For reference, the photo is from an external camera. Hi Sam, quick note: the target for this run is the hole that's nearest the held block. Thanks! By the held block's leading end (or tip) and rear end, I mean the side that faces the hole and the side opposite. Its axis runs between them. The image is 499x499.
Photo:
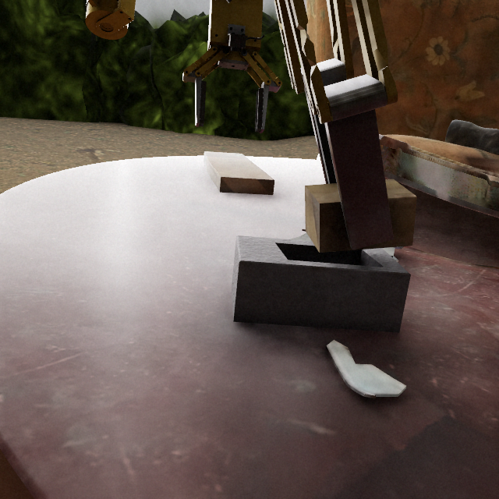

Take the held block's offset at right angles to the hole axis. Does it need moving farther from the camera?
No.

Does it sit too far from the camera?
Yes.

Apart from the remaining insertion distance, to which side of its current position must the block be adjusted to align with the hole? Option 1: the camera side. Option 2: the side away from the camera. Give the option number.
1

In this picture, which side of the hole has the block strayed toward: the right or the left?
It has strayed toward the right.

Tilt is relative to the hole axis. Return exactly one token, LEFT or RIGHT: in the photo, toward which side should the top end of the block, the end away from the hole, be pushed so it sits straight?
RIGHT

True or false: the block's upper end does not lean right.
true

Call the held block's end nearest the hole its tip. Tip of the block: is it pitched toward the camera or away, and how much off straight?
Away, 12°
